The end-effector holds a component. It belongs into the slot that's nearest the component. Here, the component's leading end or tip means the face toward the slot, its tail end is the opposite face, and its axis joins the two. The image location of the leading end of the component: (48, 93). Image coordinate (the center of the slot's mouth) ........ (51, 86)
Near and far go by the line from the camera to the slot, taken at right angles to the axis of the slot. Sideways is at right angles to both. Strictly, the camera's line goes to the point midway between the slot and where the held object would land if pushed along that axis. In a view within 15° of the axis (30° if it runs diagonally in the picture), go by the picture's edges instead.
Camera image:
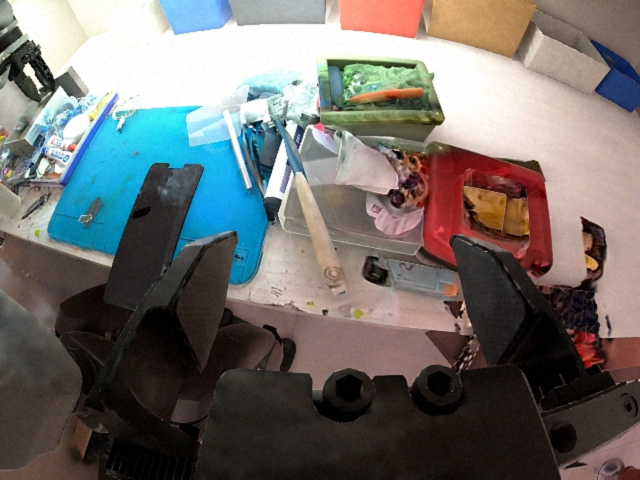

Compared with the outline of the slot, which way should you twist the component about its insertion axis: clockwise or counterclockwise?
Twist it clockwise.
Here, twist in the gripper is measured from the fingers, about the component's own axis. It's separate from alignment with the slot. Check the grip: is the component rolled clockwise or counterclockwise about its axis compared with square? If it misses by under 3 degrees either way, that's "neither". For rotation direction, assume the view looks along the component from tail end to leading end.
counterclockwise
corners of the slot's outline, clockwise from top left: (43, 90), (58, 81), (59, 82), (45, 91)
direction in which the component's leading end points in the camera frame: [-0.14, -0.87, 0.46]
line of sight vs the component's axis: 46 degrees
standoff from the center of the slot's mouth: 18 mm
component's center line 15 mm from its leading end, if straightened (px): (45, 99)
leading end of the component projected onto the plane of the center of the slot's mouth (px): (52, 86)
